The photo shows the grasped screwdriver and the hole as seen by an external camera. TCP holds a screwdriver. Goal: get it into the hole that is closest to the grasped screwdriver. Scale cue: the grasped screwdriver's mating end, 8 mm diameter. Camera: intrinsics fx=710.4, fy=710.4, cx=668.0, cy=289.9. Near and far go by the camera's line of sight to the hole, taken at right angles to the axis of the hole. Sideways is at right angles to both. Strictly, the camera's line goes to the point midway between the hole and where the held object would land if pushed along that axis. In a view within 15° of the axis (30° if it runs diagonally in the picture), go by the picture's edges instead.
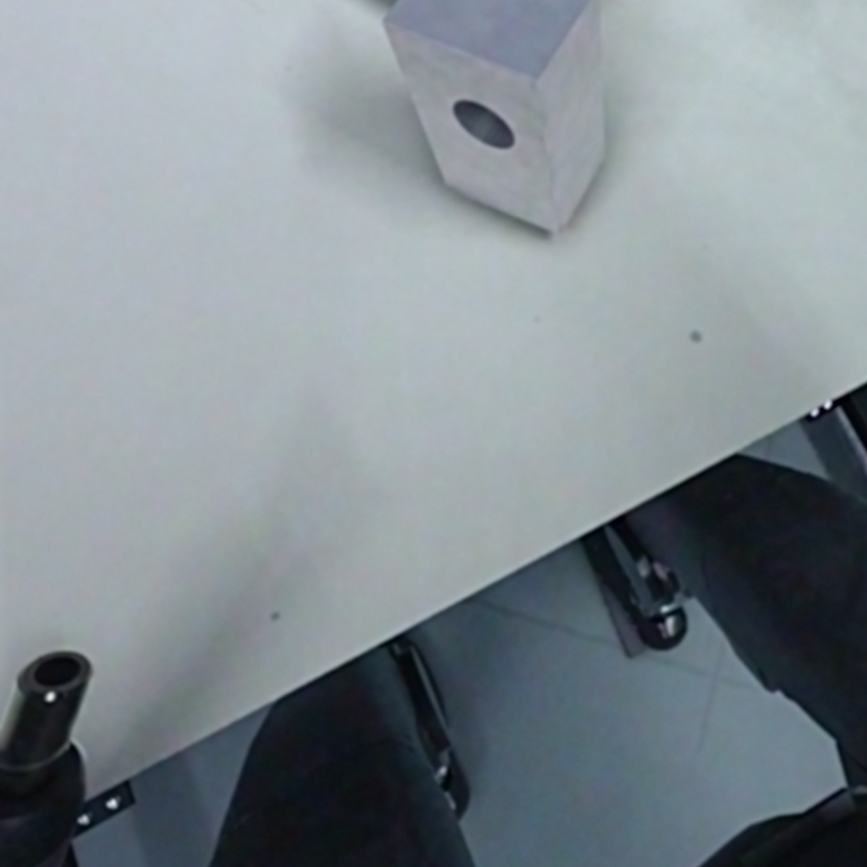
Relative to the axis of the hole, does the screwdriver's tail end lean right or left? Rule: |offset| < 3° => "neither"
Right
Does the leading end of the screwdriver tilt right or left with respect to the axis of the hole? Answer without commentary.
Left
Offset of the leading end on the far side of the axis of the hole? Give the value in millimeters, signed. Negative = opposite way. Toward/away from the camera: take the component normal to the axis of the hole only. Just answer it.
-6.4
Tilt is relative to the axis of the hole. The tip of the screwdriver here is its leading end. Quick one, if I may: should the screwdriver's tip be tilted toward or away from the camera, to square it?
Away
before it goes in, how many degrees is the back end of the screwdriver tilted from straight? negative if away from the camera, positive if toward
-32°
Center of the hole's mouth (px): (484, 125)
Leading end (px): (57, 671)
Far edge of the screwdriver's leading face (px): (70, 647)
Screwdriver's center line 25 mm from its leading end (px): (3, 822)
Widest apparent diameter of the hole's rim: 73 px
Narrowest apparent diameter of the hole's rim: 33 px
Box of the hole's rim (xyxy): [452, 99, 515, 149]
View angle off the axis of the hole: 62°
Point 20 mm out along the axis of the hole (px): (430, 205)
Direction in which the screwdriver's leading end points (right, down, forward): [0.43, -0.89, -0.17]
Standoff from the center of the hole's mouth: 101.8 mm
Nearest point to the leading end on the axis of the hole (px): (117, 674)
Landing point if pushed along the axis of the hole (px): (464, 91)
